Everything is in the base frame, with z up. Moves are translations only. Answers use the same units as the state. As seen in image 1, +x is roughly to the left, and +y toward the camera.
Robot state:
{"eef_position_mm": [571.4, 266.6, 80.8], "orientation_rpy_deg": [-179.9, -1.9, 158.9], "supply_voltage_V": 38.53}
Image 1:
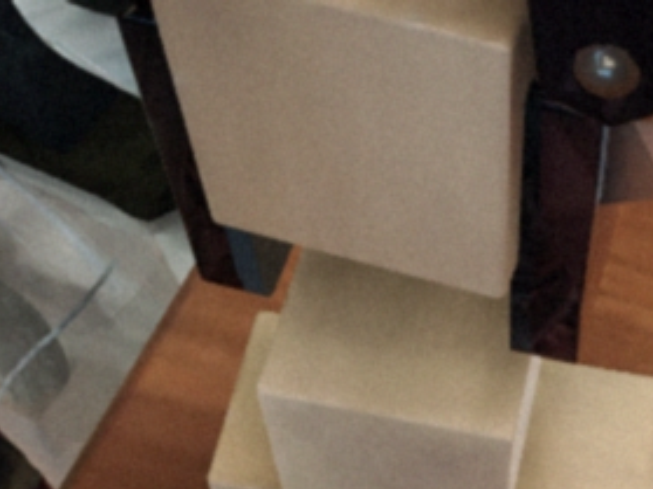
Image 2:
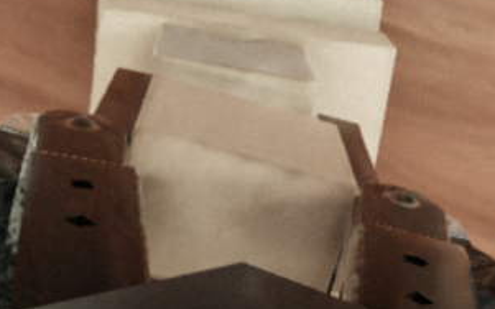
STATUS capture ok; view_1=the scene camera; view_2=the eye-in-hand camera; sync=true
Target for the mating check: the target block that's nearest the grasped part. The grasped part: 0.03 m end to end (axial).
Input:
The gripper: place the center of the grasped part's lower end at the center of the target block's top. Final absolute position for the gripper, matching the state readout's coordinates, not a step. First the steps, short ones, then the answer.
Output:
Now at [571.4, 266.6, 80.8]
Move by [-0.1, 1.6, -23.4]
x: 571.4 - 0.1 = 571.3
y: 266.6 + 1.6 = 268.2
z: 80.8 - 23.4 = 57.4
Answer: [571.3, 268.2, 57.4]
